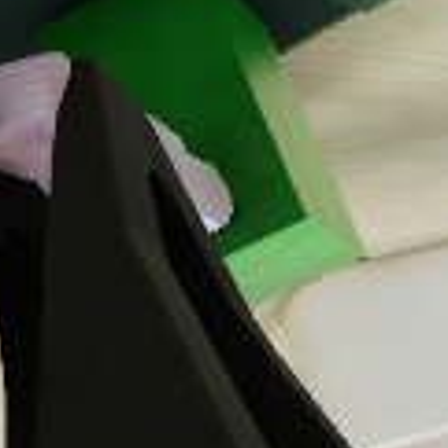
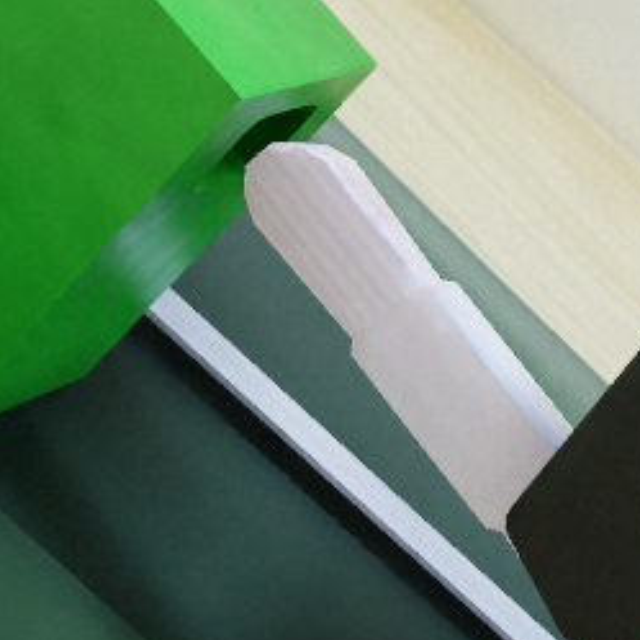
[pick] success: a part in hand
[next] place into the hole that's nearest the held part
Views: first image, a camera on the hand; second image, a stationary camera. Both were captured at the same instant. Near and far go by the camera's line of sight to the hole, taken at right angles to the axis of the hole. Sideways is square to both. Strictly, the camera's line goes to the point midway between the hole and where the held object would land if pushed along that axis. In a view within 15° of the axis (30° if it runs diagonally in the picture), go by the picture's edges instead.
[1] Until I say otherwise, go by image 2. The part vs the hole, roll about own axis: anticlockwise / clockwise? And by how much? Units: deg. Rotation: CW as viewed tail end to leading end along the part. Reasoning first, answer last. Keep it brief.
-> Across its leading end, its midline runs from [250, 178] to [303, 132]
Matched to the hole, that would run from [253, 177] to [300, 132]
So it's rolled about 13° clockwise
=> Clockwise, 13°
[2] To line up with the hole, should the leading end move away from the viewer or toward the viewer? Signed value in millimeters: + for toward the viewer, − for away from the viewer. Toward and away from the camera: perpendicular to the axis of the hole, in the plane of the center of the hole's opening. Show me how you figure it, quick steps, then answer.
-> Image 2: leading end at [277, 155], hole at [256, 147]
Image 1: leading end at [194, 211], hole at [189, 207]
Let g be the gap along the axis, d the offset away from image 2's camera, and s the offset to the right in image 2
s ≈ 1.1 mm
In image 2 it looks 1.9 mm out along the axis: 0.98 g + 0.22 d = 1.9
In image 1 it looks -1.1 mm out along the axis: 0.39 g + 0.84 d - 0.37 s = -1.1
Solving: g = 2.4 mm, d = -1.9 mm
=> -1.9
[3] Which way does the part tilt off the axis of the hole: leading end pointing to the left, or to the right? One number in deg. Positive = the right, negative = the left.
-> 3
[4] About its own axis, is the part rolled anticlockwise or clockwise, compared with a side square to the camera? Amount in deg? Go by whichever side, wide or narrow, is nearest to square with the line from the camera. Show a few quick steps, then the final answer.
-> Across its leading end, its midline runs from [250, 178] to [303, 132]
Square to the camera, that would run from [249, 177] to [305, 133]
So it's rolled about 13° anticlockwise
=> Anticlockwise, 13°
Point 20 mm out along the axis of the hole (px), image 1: [142, 185]
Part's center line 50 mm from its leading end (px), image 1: [50, 127]
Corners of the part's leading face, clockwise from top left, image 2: [230, 177], [284, 130], [321, 134], [270, 179]
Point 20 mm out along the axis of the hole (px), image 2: [382, 294]
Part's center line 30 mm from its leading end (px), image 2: [458, 387]
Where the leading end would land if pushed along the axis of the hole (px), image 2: [261, 137]
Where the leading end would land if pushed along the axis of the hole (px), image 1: [199, 213]
